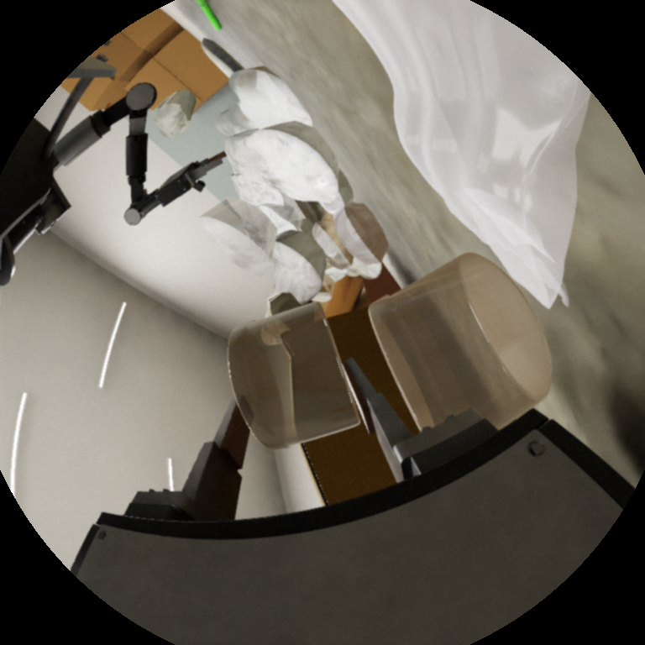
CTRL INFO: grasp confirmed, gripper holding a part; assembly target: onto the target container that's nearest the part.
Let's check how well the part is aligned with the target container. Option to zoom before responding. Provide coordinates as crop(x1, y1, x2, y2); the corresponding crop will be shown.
crop(170, 200, 530, 560)
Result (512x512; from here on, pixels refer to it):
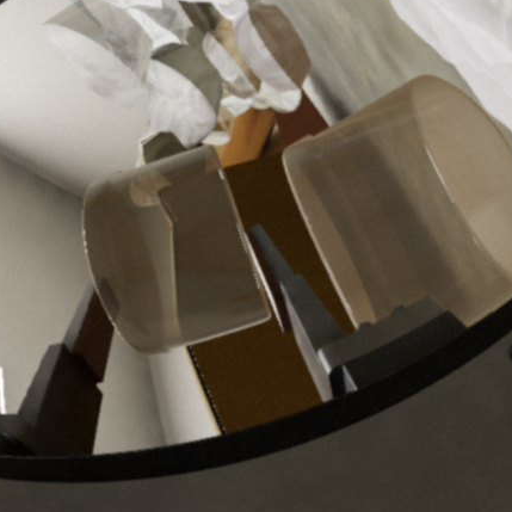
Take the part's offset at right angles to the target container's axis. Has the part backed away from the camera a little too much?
Yes
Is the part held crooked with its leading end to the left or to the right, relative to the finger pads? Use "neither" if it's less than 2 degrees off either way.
right
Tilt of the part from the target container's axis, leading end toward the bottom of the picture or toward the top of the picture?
down
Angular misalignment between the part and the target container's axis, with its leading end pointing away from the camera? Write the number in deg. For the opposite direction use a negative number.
20
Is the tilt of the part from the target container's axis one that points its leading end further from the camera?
yes
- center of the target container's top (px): [340, 258]
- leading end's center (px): [242, 230]
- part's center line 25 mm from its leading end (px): [194, 246]
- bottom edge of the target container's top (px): [387, 359]
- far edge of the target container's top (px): [344, 245]
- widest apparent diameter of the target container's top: 243 px
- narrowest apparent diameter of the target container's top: 28 px
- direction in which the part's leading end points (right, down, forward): [0.95, -0.32, -0.01]
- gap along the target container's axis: 39.1 mm
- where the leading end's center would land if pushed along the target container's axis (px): [313, 192]
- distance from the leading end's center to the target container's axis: 39.8 mm
